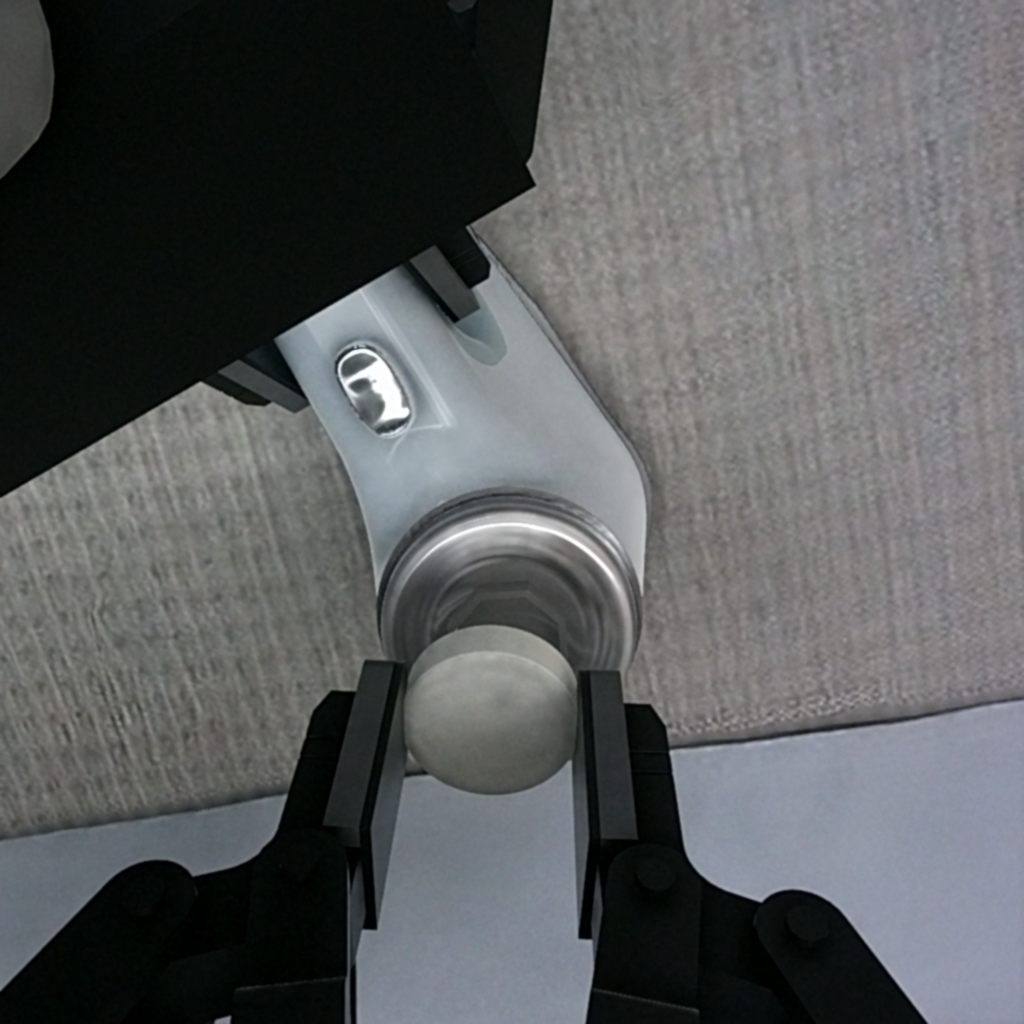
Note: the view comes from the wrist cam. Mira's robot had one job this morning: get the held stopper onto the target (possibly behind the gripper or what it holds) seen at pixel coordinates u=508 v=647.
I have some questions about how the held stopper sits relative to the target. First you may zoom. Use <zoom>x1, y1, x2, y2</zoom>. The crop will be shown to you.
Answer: <zoom>290, 560, 640, 910</zoom>
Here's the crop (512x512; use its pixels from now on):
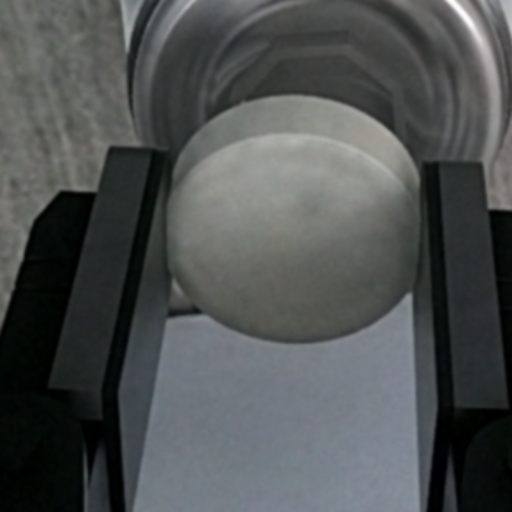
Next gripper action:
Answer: Tilt the held stopper's tail end 11° towards the camera, pivoting on its leading end. Shift the held stopper 2 mm right. Then guide it straight on.
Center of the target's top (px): (319, 127)
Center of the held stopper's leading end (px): (296, 201)
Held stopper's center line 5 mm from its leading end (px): (294, 228)
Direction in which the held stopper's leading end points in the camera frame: [0.03, -0.45, 0.89]
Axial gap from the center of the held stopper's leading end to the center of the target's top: 23 mm
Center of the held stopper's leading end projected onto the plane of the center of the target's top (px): (300, 127)
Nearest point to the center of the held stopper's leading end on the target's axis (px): (316, 202)
